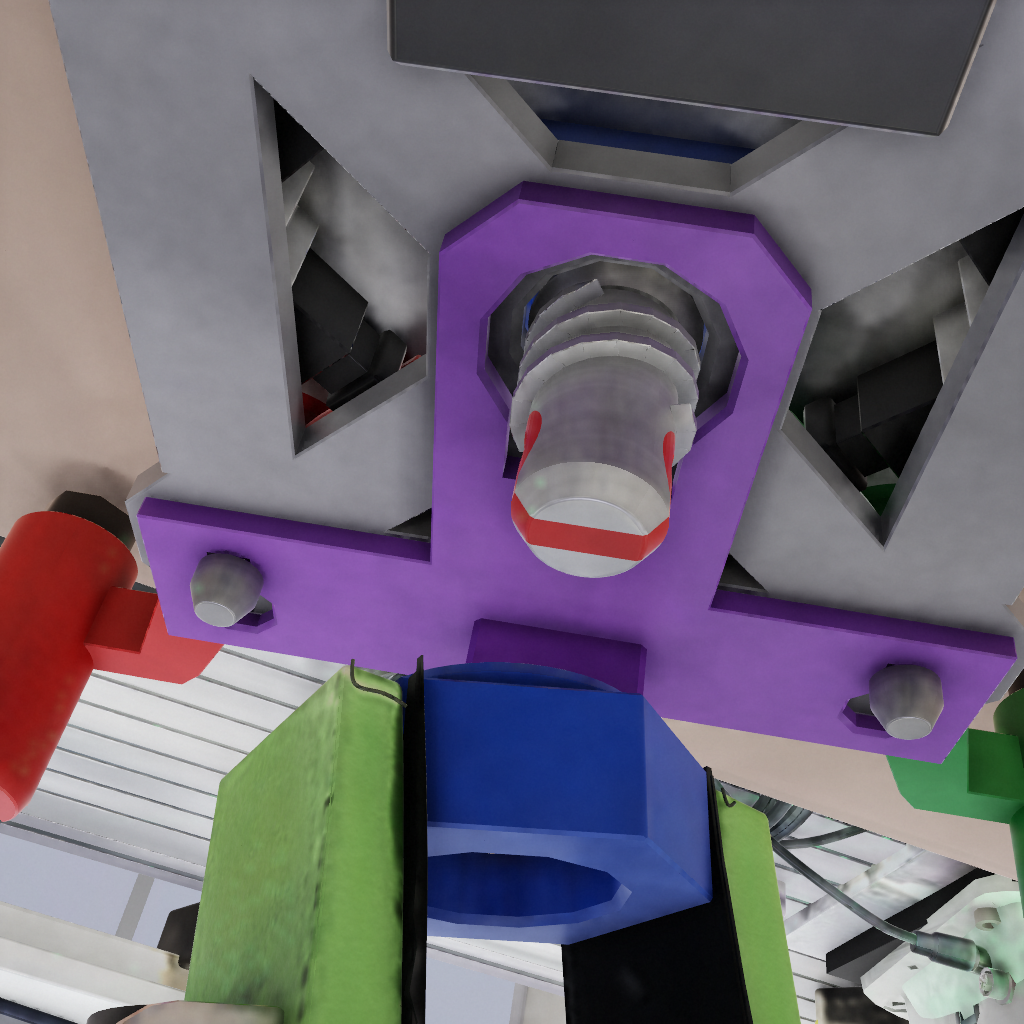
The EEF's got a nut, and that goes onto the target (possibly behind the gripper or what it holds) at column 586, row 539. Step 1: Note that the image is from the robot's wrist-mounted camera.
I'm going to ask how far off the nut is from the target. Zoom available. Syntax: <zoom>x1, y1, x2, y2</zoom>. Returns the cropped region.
<zoom>250, 350, 850, 950</zoom>
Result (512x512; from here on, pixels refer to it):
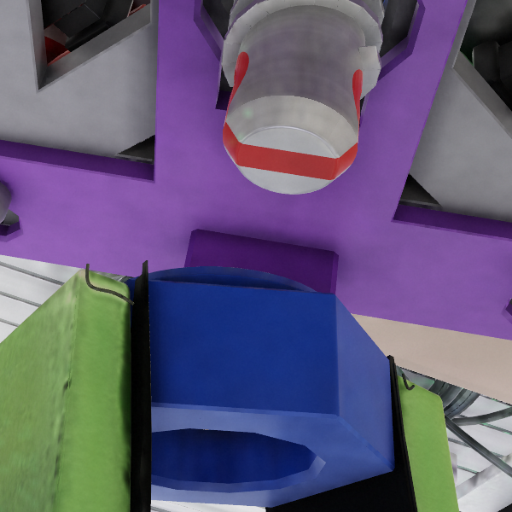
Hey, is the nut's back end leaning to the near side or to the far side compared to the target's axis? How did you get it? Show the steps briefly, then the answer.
If it were straight, the nut would be seen about 59° from end-on
It's seen about 67° from end-on
Its back end leans 67 - 59 = 8° to the far side, so its leading end points to the near side
Answer: Far side
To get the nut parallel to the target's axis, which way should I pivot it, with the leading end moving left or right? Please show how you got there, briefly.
Leading end at [217, 317]
10 mm back along its center line: [214, 405]
If it were straight, that would be at [203, 399]
The difference has a component of 11.4 px right
At about 9.53 px/mm, that's 11.4 / 9.53 = 1.2 mm
Its back end leans asin(1.2 / 10) = 7° that way, so its leading end points left
Answer: Right
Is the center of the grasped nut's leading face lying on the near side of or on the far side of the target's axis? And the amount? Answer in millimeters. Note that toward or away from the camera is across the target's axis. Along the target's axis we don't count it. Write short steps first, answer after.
Leading end at [217, 317], target at [286, 162]
Gap along the axis ≈ 16.9 mm
Pushed straight on, it lands at [238, 199]
Its miss has a component of 44.4 px to the far side
Scale that way ≈ 5.3 px/mm
Offset = 44.4 / 5.3 = 8.4 mm
Answer: 8.4 mm to the far side
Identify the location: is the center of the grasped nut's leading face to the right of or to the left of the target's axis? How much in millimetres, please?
5.0 mm left
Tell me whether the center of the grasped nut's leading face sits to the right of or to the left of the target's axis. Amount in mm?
5.0 mm left
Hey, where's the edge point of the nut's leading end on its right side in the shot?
[343, 324]
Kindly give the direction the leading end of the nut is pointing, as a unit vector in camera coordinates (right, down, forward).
[0.04, -0.83, 0.56]
